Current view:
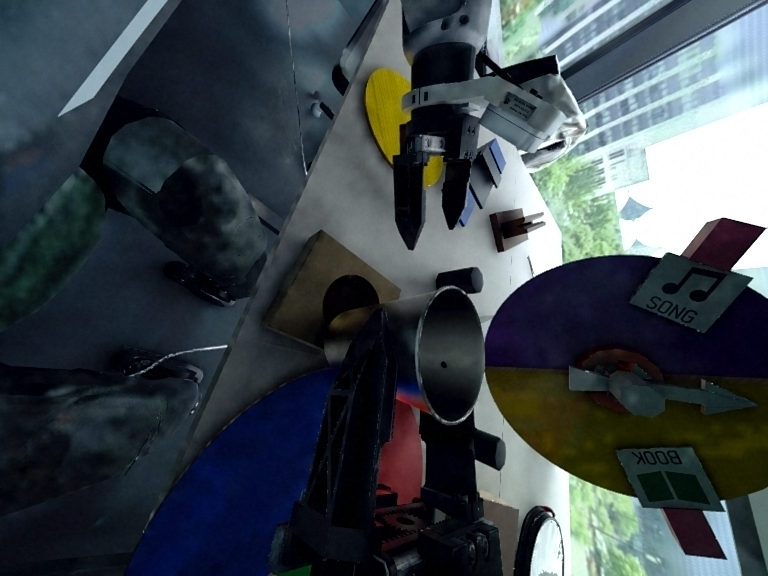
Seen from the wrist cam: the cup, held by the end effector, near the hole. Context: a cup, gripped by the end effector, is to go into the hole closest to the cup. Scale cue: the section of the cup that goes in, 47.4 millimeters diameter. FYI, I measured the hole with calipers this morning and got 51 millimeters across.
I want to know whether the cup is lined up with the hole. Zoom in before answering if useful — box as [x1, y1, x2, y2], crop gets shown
[270, 230, 540, 500]
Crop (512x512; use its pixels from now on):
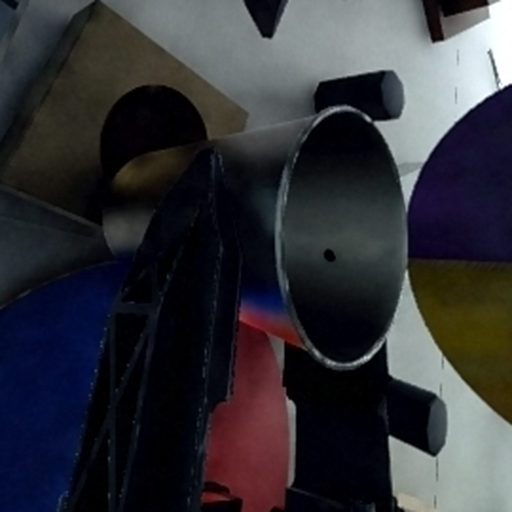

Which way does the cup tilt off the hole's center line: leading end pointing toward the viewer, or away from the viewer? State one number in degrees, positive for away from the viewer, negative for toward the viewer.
-4

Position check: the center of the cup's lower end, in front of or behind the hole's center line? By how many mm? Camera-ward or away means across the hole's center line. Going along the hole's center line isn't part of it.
2.8 mm in front

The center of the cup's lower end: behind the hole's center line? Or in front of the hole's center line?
In front
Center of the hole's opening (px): (159, 147)
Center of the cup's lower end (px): (154, 211)
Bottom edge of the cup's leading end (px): (151, 273)
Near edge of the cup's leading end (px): (101, 213)
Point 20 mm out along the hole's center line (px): (190, 145)
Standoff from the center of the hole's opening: 2.9 mm
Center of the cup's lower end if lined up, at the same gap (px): (163, 147)
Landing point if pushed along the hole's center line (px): (150, 211)
